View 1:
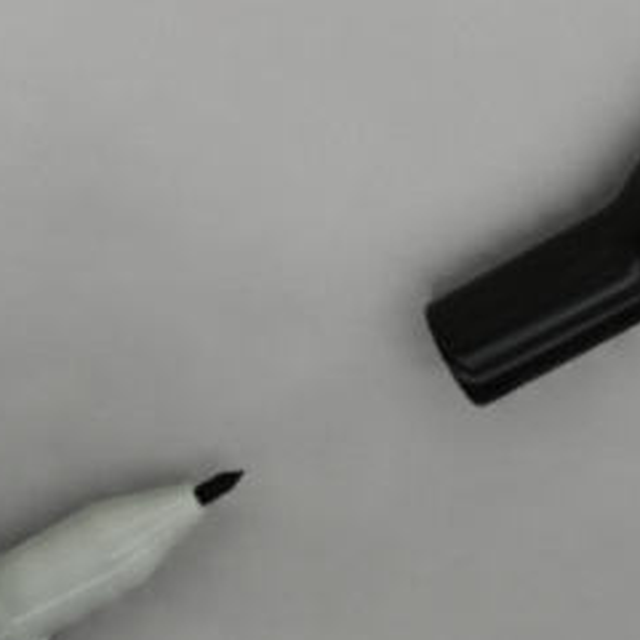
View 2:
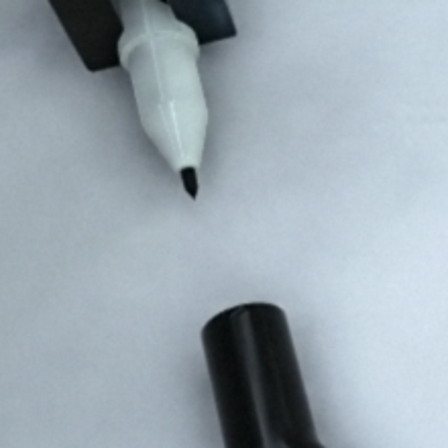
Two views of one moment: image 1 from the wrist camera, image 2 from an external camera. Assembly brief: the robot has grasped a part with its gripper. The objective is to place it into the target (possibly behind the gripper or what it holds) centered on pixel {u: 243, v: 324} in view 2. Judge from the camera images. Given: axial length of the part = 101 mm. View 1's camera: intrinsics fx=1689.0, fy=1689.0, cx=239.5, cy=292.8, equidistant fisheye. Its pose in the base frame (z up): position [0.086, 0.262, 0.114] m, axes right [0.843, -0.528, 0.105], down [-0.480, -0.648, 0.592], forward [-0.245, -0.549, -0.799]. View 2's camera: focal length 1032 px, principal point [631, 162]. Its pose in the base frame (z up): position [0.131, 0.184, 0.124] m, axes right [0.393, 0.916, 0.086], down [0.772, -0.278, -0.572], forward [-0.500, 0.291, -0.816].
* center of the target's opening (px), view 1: [452, 356]
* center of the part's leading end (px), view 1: [246, 470]
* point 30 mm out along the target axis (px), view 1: [157, 514]
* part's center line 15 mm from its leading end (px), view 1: [109, 548]
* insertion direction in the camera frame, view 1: [0.84, -0.48, -0.25]
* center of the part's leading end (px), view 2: [194, 200]
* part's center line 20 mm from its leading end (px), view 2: [167, 86]
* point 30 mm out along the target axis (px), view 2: [198, 137]
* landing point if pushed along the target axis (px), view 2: [226, 340]
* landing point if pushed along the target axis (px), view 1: [459, 355]
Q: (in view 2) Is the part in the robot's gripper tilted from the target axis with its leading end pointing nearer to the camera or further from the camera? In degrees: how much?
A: 3° further
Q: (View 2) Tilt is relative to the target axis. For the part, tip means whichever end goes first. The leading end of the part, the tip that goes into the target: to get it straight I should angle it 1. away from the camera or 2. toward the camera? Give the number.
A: 2
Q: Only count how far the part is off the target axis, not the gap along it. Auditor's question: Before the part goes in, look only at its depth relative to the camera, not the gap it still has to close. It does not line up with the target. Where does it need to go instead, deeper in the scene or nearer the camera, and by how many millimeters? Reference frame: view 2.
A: Nearer the camera, 3.0 mm
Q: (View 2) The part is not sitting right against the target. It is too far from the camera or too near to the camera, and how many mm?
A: Too far from the camera, by 3.0 mm.
